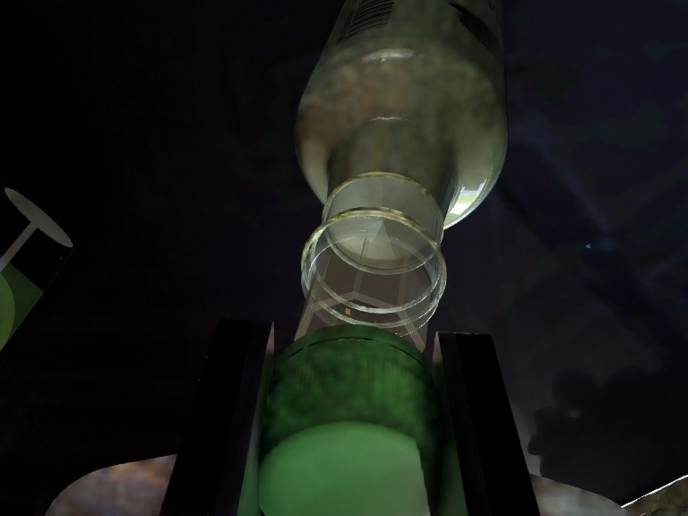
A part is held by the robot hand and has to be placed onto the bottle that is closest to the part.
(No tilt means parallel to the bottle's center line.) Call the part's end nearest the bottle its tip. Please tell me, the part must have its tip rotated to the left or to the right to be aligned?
To the right.
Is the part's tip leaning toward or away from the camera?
It's leaning away from the camera.
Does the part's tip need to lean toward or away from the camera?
It needs to lean toward the camera.
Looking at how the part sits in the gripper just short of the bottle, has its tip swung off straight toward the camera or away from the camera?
Its tip has swung 8° away from the camera.
